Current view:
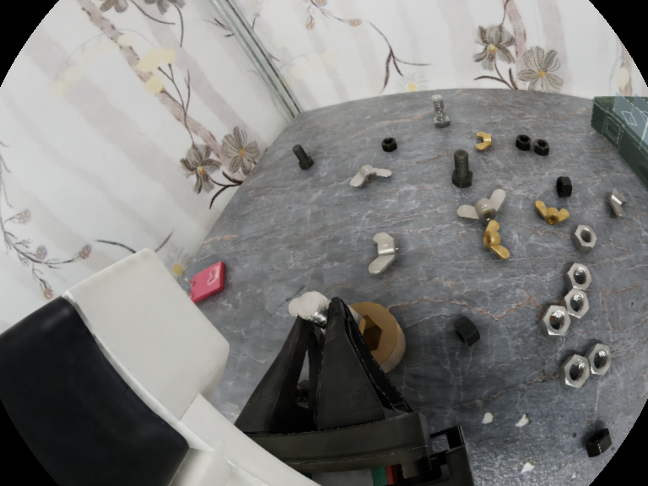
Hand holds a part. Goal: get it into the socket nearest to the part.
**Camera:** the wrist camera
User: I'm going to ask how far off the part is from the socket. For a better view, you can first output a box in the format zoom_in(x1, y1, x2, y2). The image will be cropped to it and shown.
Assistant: zoom_in(290, 260, 410, 380)
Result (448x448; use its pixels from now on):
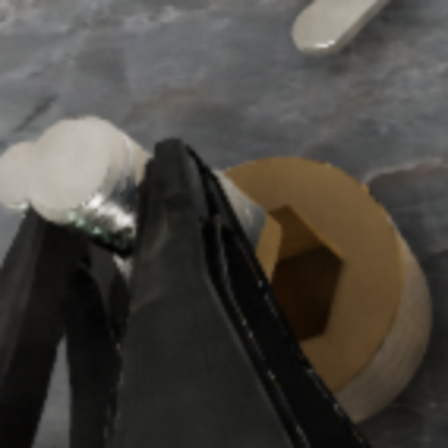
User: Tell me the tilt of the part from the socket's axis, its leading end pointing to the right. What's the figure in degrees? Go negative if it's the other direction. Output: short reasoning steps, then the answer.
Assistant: Leading end at [213, 256]
30 mm back along its center line: [134, 206]
If it were straight, that would be at [145, 204]
The difference has a component of 11.5 px to the left
At about 6.14 px/mm, that's 11.5 / 6.14 = 1.9 mm
Its back end leans asin(1.9 / 30) = 4° that way, so its leading end points to the right
So: 4
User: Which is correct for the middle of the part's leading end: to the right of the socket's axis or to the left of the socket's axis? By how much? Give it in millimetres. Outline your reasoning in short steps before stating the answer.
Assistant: Leading end at [213, 256], socket at [268, 280]
Gap along the axis ≈ 16.6 mm
Pushed straight in, it lands at [243, 278]
Its miss has a component of 24.5 px to the left
Scale that way ≈ 5.02 px/mm
Offset = 24.5 / 5.02 = 4.9 mm
So: left, 4.9 mm
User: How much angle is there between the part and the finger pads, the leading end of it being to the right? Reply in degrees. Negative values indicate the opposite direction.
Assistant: 0
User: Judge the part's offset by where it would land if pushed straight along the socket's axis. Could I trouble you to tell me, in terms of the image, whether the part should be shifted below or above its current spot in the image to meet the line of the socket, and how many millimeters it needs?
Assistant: Below, 1.2 mm
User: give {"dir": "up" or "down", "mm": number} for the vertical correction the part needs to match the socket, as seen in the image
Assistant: {"dir": "down", "mm": 1.2}
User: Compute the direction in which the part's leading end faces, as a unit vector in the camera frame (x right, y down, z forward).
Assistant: [0.48, 0.53, 0.70]
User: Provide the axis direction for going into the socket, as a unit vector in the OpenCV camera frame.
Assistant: [0.42, 0.55, 0.72]
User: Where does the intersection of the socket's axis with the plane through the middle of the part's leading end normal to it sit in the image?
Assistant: [240, 259]
